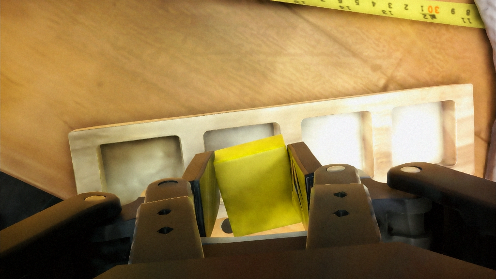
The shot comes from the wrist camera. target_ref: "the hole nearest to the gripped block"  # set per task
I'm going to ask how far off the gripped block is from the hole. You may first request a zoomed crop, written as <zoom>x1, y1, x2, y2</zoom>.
<zoom>150, 80, 330, 260</zoom>
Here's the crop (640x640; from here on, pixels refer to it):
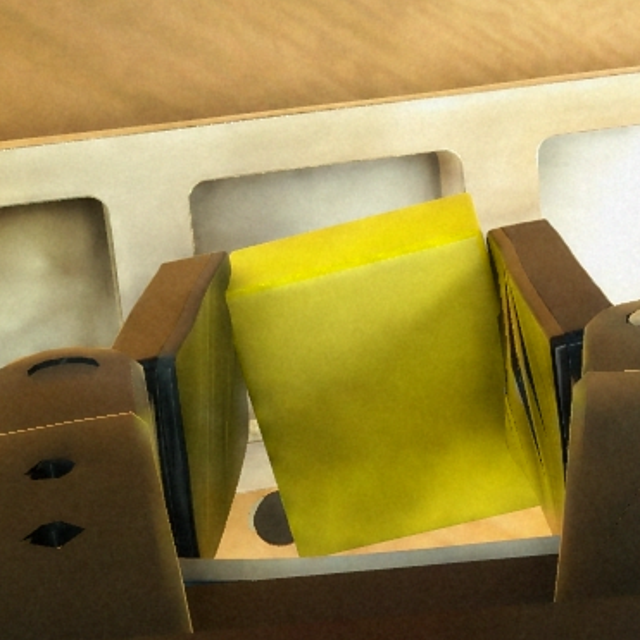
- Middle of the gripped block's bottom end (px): (385, 349)
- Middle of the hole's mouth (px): (339, 296)
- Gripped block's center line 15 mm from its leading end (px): (388, 402)
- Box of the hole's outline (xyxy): [185, 146, 483, 446]
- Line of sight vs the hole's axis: 16 degrees
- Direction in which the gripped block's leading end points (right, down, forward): [0.00, -0.28, 0.96]
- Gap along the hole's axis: 3.95 cm
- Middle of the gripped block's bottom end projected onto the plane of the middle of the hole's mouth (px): (323, 283)
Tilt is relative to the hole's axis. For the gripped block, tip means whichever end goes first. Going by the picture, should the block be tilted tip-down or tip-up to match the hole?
tip-down
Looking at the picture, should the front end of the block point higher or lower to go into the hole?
lower
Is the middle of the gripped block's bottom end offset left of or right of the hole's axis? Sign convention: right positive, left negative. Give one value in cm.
-0.22
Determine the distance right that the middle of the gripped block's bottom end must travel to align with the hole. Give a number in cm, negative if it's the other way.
0.22
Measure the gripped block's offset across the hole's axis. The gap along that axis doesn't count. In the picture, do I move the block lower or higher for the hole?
Move it lower in the picture.
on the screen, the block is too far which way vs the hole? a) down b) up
b
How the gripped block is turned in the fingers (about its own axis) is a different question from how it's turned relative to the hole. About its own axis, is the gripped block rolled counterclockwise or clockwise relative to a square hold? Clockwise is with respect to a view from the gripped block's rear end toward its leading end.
Counterclockwise
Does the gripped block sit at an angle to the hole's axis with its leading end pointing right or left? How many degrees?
Right, 11 degrees
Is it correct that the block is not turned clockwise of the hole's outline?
Yes
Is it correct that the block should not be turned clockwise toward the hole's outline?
No
